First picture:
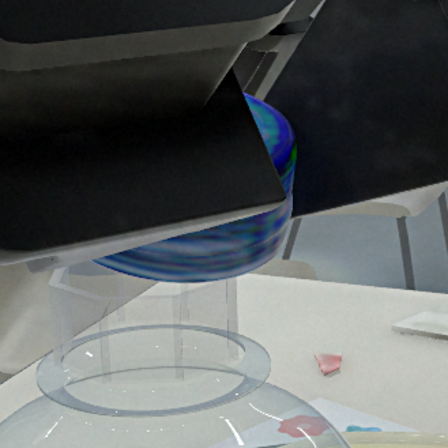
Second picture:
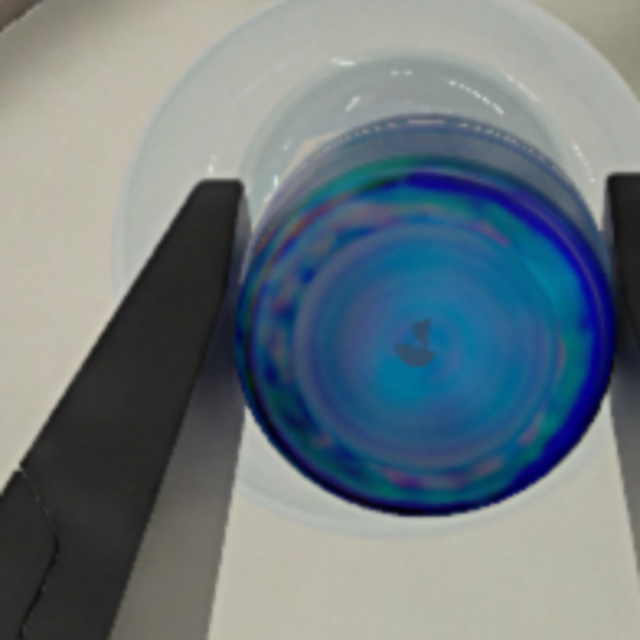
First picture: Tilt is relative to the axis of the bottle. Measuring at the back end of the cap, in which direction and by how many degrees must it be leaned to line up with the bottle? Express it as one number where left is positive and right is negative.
+7°

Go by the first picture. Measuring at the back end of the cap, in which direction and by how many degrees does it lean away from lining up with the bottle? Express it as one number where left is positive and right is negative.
-7°

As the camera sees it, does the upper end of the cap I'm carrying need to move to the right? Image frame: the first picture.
No

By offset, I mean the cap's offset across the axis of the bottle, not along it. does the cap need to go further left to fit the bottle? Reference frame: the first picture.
yes

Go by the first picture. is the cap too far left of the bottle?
no

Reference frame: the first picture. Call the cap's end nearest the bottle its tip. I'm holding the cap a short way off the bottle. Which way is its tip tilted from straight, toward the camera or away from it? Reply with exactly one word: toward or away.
away
